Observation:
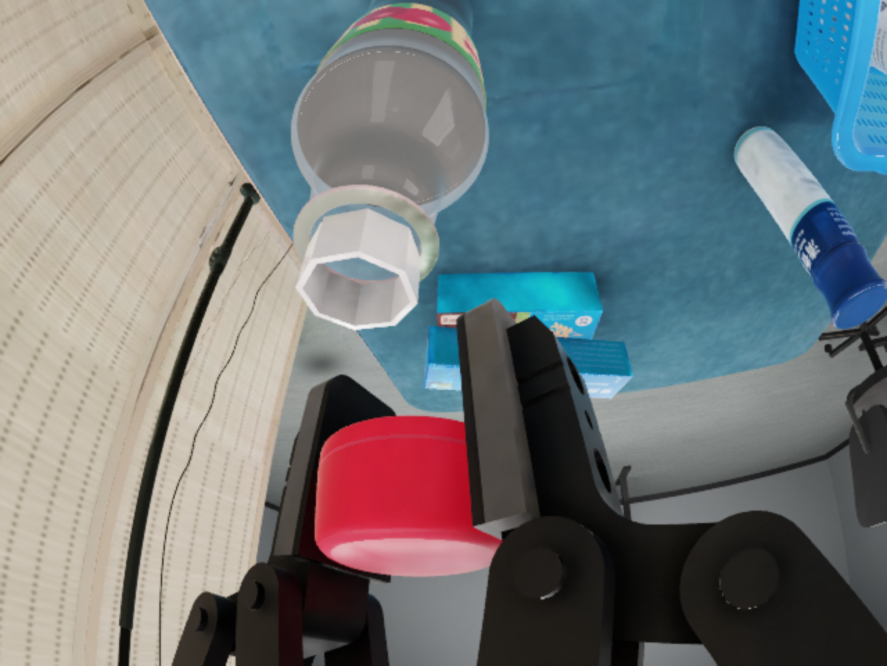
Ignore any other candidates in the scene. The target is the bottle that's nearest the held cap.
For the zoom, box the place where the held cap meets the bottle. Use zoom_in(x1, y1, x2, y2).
zoom_in(170, 206, 630, 666)
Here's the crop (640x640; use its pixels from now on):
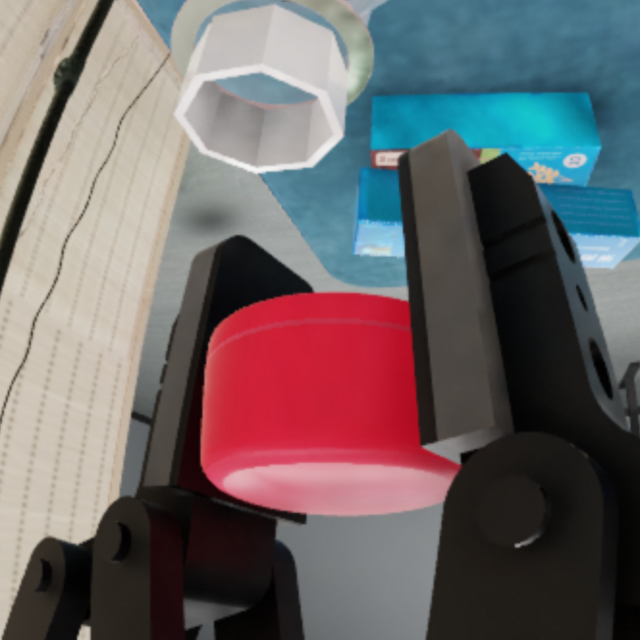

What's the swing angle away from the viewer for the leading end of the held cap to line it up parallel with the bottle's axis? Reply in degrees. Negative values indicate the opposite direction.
-10

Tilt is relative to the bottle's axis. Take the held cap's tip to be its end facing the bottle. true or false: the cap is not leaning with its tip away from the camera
false

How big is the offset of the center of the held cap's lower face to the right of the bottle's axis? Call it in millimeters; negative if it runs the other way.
13.9

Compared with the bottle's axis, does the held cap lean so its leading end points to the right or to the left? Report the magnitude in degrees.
0°

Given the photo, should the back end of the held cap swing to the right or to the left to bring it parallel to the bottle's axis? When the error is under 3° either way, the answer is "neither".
neither
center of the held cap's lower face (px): (340, 360)
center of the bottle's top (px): (257, 124)
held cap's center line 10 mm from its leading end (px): (339, 441)
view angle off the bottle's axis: 52°
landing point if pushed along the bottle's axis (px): (352, 130)
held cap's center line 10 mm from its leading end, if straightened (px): (337, 444)
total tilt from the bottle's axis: 10°
